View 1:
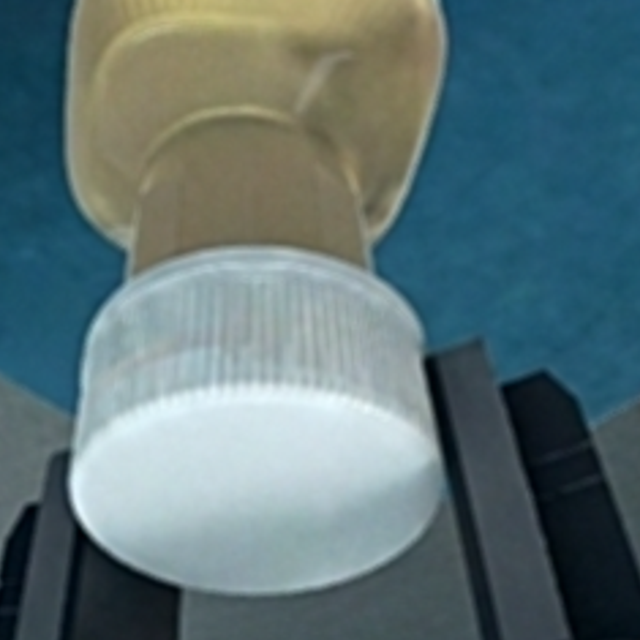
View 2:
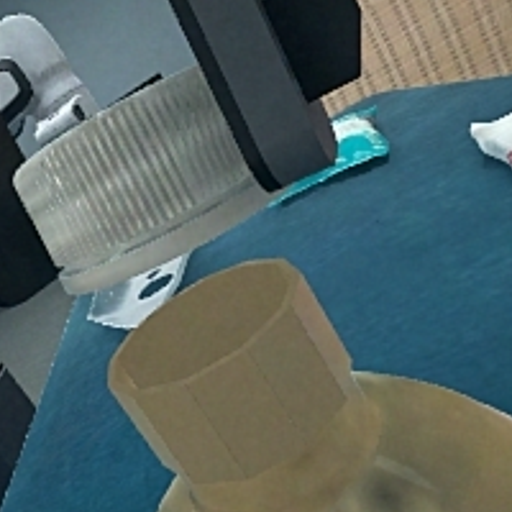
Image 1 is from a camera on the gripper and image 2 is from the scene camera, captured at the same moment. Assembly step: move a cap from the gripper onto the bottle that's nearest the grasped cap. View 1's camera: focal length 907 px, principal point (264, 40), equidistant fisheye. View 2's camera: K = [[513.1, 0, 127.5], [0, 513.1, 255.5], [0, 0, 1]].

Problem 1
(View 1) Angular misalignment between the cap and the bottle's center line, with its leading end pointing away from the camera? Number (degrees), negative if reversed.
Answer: +7

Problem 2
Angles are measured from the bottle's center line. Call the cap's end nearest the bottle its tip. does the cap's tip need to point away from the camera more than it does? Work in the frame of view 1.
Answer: no

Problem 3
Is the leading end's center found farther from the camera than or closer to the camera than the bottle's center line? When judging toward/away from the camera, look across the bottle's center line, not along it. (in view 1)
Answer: Closer

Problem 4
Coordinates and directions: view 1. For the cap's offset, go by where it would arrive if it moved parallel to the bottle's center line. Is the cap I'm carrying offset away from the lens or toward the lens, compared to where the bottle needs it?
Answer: It's offset toward the lens.
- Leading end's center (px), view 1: (255, 375)
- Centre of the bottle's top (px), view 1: (250, 327)
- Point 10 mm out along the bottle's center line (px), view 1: (251, 392)
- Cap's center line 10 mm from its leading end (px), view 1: (256, 445)
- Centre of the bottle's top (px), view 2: (197, 320)
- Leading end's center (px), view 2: (179, 232)
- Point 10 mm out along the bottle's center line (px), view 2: (161, 265)
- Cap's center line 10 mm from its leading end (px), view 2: (148, 172)
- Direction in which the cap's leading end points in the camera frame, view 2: [0.47, 0.87, 0.13]
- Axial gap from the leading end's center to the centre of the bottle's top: 11.9 mm
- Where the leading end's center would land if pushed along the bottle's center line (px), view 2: (219, 296)
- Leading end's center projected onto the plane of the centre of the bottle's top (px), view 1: (253, 295)

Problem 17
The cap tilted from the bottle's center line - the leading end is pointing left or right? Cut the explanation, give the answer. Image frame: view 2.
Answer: Left
